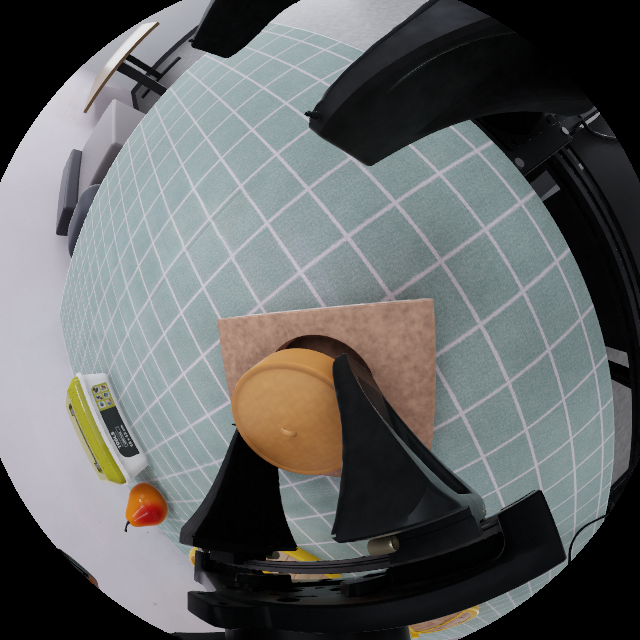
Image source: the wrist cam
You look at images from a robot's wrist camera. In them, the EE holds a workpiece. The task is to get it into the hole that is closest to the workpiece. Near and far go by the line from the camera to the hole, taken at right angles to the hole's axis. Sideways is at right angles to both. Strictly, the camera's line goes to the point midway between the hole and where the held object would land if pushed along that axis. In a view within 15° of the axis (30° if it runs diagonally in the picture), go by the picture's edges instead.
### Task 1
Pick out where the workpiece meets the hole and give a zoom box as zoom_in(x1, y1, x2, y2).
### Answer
zoom_in(260, 270, 470, 480)
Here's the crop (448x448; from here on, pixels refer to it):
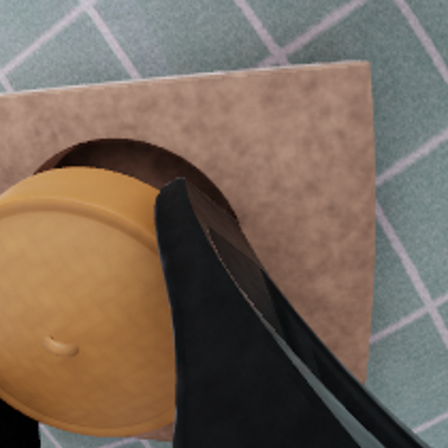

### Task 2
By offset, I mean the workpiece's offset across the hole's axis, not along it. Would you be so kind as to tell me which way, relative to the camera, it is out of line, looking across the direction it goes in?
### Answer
Away from the camera

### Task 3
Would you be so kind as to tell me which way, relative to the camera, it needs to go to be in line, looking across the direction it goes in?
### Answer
Toward the camera

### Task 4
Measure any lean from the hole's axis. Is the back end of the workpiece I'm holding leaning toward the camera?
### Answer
No.

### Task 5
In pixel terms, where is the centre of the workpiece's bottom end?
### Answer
(93, 292)

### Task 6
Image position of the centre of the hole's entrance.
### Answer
(120, 262)

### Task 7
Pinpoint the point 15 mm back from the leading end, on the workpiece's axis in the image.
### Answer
(72, 327)

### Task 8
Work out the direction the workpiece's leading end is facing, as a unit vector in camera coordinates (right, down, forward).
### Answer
[0.24, -0.19, 0.95]

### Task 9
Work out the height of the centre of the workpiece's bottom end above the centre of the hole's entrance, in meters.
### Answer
0.0118

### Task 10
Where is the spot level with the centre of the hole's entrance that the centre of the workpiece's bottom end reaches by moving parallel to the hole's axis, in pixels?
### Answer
(110, 273)
